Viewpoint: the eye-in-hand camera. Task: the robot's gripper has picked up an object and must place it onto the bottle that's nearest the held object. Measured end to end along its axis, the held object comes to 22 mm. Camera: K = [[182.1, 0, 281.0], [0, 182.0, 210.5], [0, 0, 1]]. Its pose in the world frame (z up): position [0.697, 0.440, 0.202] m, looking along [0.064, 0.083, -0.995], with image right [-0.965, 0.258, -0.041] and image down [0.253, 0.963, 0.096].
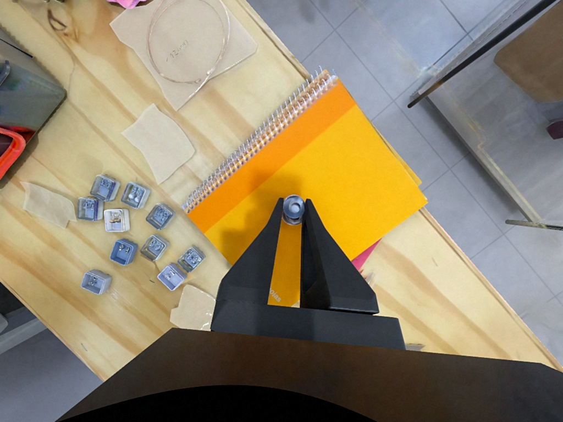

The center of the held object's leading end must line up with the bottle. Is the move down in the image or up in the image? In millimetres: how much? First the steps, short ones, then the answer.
Leading end at (293,206), bottle at (294,215)
Gap along the axis ≈ 1.8 mm
Pushed straight on, it lands at (293,205)
Its miss has a component of 9.9 px up in the image
Scale that way ≈ 1.3 px/mm
Offset = 9.9 / 1.3 = 7.6 mm
Final answer: Down, 7.6 mm
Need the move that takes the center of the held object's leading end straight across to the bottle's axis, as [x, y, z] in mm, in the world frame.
[0.9, 7.6, 0.0]
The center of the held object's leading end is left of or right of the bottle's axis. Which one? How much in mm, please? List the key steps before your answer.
Leading end at (293,206), bottle at (294,215)
Gap along the axis ≈ 1.8 mm
Pushed straight on, it lands at (293,205)
Its miss has a component of 1.4 px left
Scale that way ≈ 1.31 px/mm
Offset = 1.4 / 1.31 = 1.1 mm
Final answer: Left, 1.1 mm
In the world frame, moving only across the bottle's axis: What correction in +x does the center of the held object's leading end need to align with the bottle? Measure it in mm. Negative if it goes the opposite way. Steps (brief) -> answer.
Move right ≈ 1.1 mm, along [-0.97, 0.26, 0.00]
Move down in the image ≈ 7.6 mm, along [0.26, 0.97, 0.00]
x: 1.1 × -0.97 + 7.6 × 0.26 = 0.9 mm
Final answer: +0.9
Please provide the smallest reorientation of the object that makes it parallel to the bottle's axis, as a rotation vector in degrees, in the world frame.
[0, 2, 0]
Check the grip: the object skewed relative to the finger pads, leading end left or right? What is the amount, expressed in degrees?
Right, 1 deg
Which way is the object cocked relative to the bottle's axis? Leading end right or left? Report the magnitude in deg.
Left, 2 deg
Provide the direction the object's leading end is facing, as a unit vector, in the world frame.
[0.04, 0.01, -1.00]
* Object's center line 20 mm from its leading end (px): (295,207)
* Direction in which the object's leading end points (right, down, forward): [0.01, -0.08, 1.00]
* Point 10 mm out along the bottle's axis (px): (295,217)
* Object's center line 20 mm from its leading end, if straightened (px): (294,208)
